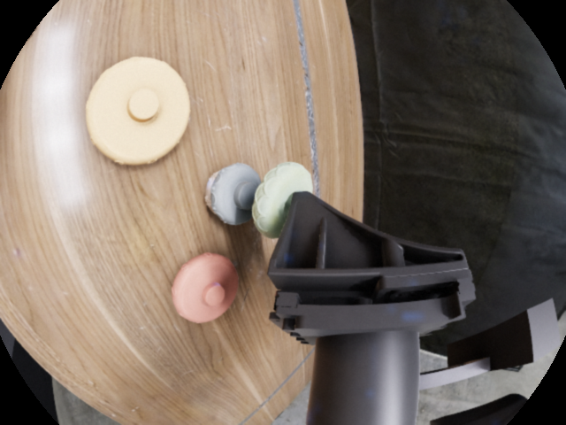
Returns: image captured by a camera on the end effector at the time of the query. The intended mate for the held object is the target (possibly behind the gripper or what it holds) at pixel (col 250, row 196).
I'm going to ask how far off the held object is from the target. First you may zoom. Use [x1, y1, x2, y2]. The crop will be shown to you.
[210, 140, 320, 250]
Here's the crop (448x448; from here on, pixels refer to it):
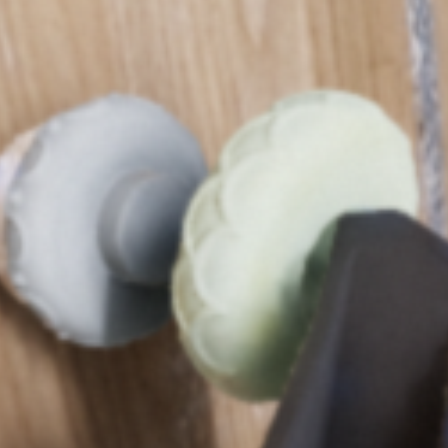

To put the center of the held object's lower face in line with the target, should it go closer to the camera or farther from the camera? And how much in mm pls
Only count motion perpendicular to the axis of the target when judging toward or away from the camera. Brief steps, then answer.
Leading end at x=276, y=237, target at x=163, y=230
Gap along the axis ≈ 29.6 mm
Pushed straight on, it lands at x=182, y=221
Its miss has a component of 16.8 px farther from the camera
Scale that way ≈ 3.12 px/mm
Offset = 16.8 / 3.12 = 5.4 mm
So: 5.4 mm closer

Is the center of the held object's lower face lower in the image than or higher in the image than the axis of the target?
higher

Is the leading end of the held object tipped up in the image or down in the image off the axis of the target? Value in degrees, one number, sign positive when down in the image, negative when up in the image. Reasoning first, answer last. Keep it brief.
Leading end at x=276, y=237
10 mm back along its center line: x=312, y=253
If it were straight, that would be at x=313, y=244
The difference has a component of 9.7 px down in the image
At about 4.88 px/mm, that's 9.7 / 4.88 = 2.0 mm
Its rear end leans asin(2.0 / 10) = 12° that way, so its leading end points up in the image
So: -12

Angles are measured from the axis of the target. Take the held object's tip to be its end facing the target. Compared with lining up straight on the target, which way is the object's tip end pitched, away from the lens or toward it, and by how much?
Toward the lens, 4°

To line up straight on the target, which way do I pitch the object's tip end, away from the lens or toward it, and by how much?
Away from the lens, 4°
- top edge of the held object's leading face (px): x=325, y=97
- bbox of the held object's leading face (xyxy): [167, 96, 364, 370]
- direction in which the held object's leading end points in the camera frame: [-0.76, -0.37, 0.54]
